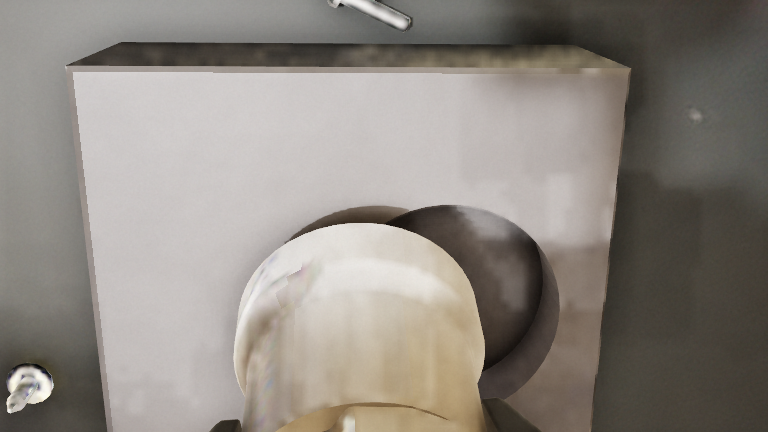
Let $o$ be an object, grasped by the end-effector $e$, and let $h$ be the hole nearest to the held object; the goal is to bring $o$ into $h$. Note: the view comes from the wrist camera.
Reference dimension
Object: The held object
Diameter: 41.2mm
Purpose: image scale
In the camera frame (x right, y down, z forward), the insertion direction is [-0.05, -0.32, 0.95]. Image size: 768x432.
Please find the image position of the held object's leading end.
x=358, y=321
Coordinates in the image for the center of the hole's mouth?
x=445, y=316
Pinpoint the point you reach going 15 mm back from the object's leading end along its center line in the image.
x=361, y=383
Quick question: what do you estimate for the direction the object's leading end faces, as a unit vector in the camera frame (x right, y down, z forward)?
[-0.06, -0.53, 0.85]
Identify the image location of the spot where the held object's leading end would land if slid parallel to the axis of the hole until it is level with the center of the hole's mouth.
x=357, y=310
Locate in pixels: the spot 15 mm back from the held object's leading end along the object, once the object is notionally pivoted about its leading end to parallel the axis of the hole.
x=360, y=365
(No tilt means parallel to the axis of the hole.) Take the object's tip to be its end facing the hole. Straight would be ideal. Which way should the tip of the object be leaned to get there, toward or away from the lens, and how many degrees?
Away from the lens, 13°
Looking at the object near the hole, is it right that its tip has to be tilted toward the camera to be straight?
No
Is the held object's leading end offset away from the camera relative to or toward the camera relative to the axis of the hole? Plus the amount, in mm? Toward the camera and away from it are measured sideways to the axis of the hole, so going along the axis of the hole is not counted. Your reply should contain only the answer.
4.1 mm toward
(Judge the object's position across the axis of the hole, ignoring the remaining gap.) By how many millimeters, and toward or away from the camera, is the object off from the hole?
4.1 mm toward the camera.
